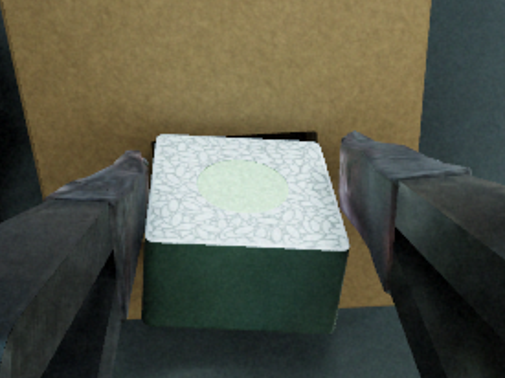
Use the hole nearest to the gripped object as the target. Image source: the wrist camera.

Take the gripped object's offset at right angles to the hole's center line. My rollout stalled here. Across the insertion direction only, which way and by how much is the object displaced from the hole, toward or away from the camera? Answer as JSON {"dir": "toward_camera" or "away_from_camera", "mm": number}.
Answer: {"dir": "toward_camera", "mm": 1.5}
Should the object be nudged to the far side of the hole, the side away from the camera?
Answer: Yes
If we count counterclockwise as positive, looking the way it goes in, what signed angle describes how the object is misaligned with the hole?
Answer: -8°
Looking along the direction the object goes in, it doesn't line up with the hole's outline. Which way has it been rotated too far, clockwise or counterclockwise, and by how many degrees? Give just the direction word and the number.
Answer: clockwise 8
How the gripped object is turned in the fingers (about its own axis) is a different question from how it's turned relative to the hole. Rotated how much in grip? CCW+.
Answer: -7°
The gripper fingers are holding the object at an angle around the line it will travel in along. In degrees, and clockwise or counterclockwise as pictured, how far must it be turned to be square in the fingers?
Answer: 7 degrees, counterclockwise
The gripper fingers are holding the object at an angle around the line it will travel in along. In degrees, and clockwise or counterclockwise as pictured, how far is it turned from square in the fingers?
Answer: 7 degrees, clockwise
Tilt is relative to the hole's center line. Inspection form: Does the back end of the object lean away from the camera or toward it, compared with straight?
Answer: The back end leans 3° toward the camera.
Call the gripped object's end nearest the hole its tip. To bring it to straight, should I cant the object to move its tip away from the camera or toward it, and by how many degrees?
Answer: Tip toward the camera, 3°
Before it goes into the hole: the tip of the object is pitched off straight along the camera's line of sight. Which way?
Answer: Away from the lens
